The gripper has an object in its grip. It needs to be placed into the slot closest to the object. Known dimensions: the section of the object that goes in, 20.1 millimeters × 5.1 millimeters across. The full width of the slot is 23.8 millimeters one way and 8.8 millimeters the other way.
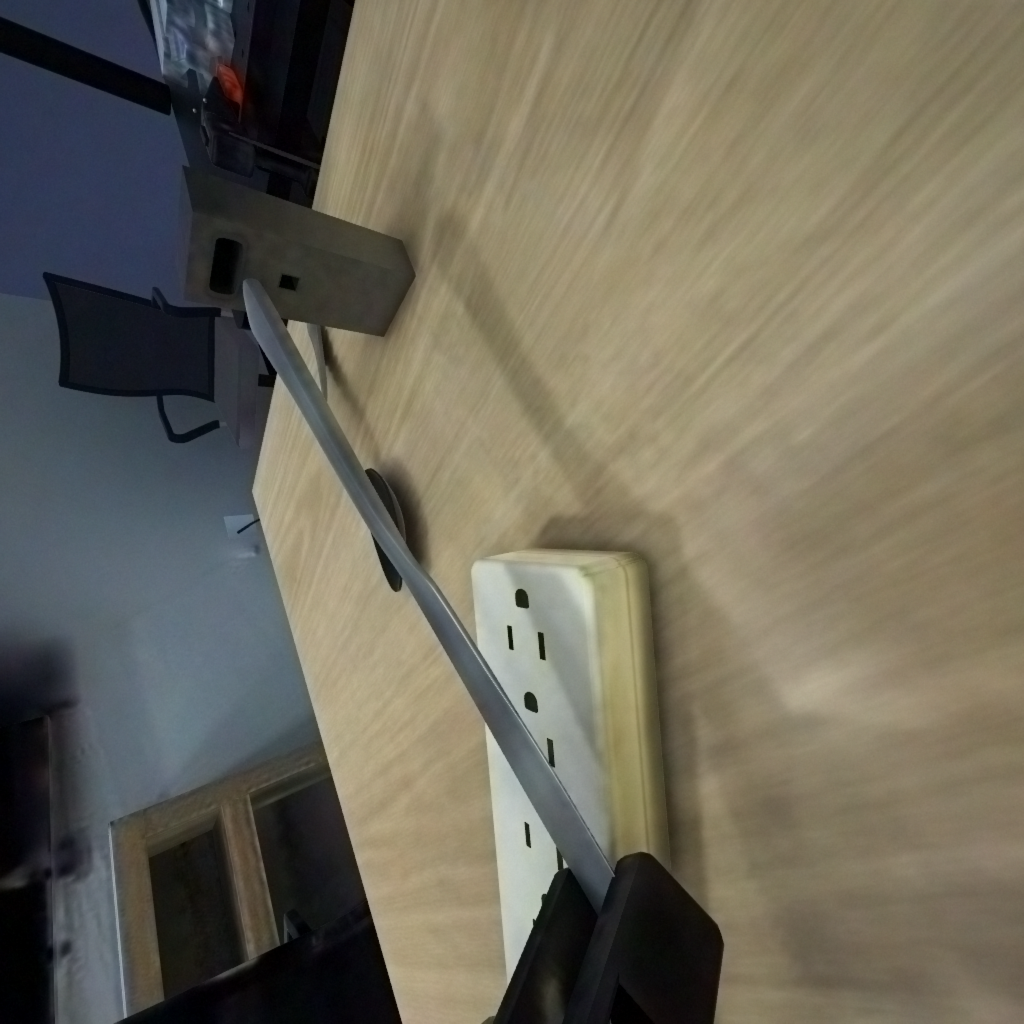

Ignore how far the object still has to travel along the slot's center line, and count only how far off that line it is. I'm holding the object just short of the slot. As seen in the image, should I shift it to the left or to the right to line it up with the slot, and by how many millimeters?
To the left, 4.7 mm
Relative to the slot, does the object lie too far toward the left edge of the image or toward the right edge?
It lies too far toward the right edge.
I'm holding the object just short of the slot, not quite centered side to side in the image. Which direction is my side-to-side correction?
Leftward.
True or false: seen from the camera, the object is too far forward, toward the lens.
True
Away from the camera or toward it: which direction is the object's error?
Toward the camera.
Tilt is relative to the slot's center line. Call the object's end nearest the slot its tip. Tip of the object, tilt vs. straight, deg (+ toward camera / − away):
-7.5°
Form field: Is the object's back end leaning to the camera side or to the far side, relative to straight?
The back end leans 7.5° to the camera side.
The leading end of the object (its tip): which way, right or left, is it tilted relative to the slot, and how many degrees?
Left, 10.1°
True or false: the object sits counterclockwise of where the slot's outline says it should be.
True.
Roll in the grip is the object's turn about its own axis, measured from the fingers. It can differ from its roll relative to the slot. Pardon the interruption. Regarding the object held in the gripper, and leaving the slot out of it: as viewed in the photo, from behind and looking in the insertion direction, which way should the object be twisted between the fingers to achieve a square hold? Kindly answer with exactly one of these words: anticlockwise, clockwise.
clockwise
